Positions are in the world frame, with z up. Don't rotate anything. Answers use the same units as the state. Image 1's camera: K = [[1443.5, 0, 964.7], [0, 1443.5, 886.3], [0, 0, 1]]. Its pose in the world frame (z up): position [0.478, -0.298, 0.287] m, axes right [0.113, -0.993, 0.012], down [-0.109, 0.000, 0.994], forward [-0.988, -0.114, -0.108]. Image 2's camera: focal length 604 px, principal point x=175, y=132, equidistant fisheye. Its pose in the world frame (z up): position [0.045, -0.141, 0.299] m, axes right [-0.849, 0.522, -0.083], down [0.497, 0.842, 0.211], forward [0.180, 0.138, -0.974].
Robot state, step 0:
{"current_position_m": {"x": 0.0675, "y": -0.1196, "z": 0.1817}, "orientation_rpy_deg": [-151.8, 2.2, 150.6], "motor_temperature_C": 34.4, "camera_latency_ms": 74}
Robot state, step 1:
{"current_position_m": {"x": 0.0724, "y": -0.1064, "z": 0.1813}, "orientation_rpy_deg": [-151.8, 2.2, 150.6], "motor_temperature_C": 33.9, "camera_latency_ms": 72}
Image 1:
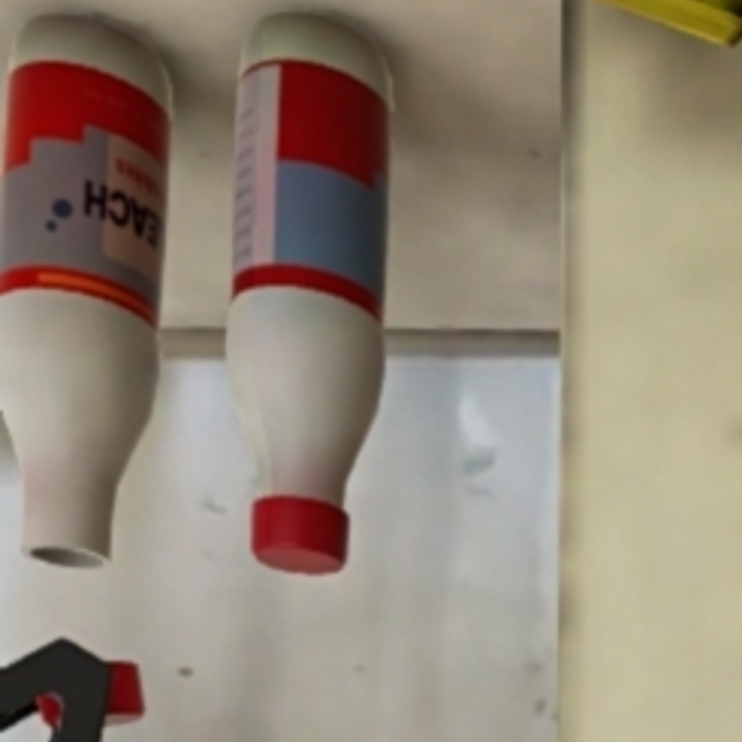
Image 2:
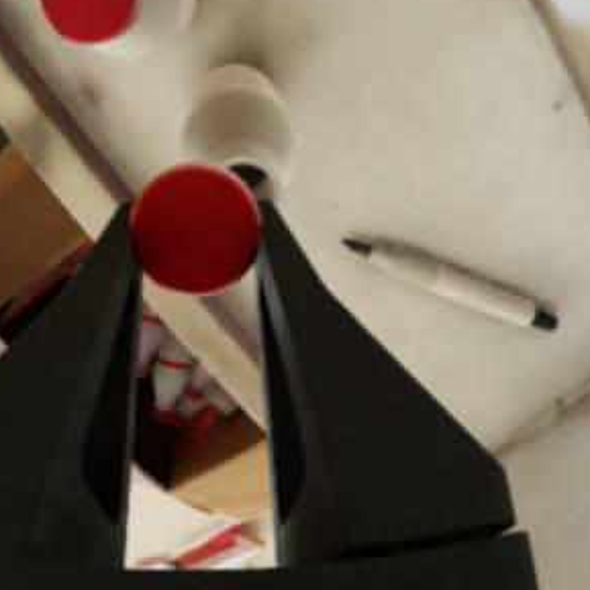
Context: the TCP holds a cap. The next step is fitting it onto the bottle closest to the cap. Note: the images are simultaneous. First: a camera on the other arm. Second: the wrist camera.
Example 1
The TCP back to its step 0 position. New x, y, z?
{"x": 0.0675, "y": -0.1196, "z": 0.1817}
